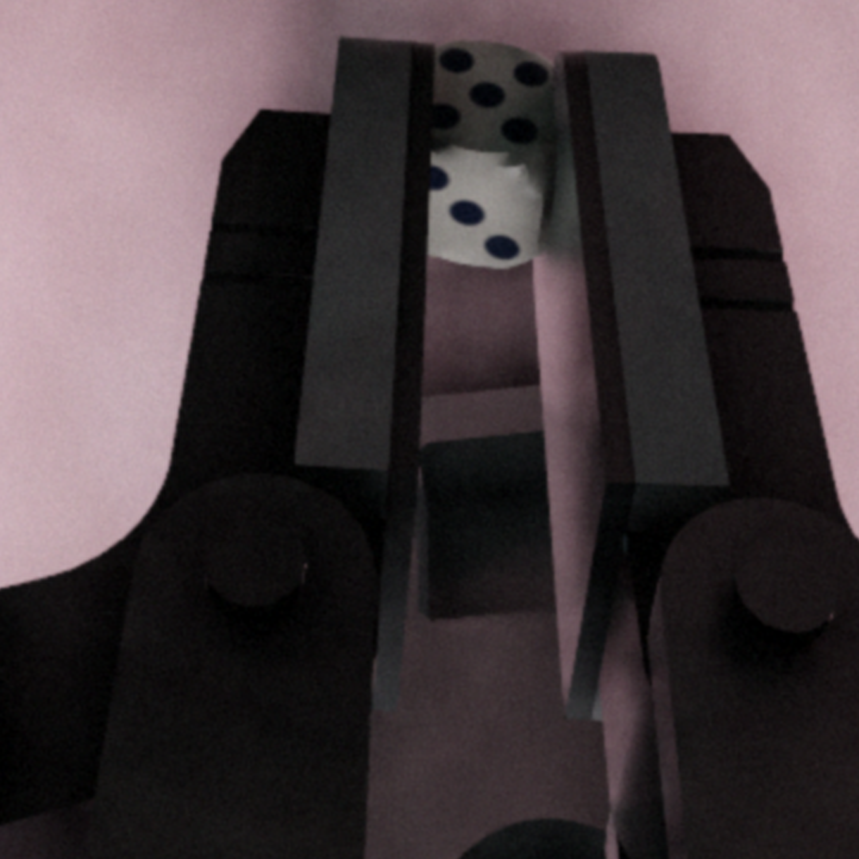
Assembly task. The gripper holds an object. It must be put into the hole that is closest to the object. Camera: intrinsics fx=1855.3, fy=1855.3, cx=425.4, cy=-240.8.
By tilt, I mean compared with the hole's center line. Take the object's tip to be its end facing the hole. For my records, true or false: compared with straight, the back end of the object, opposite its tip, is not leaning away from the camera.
True
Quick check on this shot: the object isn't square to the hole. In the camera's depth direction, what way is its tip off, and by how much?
Away from the camera, 5°
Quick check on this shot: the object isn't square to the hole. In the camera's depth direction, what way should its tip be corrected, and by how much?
Toward the camera, 5°
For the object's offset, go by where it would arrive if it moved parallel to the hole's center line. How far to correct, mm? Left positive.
0.6 mm
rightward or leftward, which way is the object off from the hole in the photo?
rightward
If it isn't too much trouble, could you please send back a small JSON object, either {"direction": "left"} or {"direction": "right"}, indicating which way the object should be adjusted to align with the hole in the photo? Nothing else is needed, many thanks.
{"direction": "left"}
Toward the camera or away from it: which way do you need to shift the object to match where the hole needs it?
Toward
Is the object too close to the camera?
No.
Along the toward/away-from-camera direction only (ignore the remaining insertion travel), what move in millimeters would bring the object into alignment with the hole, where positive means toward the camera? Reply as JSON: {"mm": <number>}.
{"mm": 1.7}
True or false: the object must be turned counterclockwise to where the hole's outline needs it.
True
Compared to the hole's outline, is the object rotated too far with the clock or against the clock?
with
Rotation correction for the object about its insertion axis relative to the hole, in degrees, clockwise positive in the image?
-12
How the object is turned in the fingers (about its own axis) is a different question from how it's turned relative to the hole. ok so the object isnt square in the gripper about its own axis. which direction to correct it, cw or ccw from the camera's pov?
ccw
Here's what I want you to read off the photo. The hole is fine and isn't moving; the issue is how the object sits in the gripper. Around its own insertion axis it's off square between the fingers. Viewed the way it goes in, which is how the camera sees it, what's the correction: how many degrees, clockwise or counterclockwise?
10 degrees counterclockwise
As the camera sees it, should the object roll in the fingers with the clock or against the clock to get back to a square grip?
against the clock
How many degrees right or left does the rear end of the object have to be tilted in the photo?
11° left.
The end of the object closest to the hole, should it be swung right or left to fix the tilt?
It should be swung right.
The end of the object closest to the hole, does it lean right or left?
It leans left.
